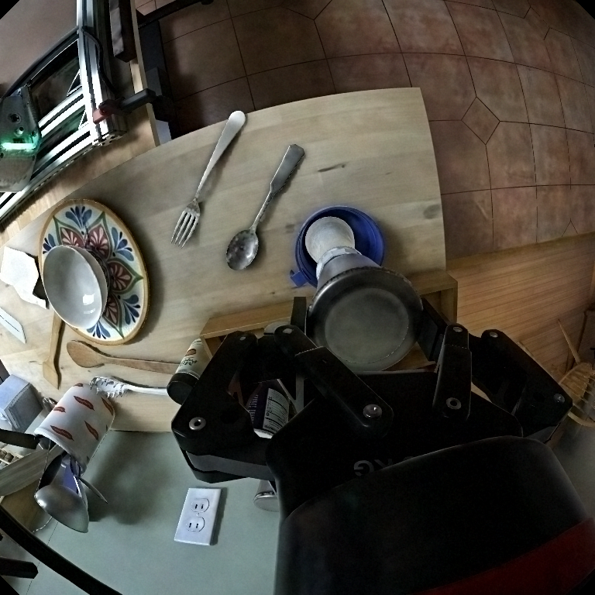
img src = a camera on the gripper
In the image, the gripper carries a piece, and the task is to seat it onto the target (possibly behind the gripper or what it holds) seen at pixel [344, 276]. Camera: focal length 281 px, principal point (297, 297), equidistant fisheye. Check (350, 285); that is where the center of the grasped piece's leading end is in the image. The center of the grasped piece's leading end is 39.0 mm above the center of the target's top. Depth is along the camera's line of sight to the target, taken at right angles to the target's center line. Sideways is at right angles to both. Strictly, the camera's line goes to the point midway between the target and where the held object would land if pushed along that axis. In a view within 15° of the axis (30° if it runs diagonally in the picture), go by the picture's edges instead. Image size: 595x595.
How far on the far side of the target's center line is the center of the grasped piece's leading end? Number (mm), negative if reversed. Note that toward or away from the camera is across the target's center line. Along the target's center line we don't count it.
-7

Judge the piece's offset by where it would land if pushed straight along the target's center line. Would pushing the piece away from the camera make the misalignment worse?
No
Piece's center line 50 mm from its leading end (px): (363, 316)
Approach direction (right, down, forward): [0.02, -0.41, 0.91]
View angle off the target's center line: 22 deg
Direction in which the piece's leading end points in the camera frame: [0.03, -0.39, 0.92]
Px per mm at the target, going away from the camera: 1.1
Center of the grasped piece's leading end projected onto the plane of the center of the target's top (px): (343, 268)
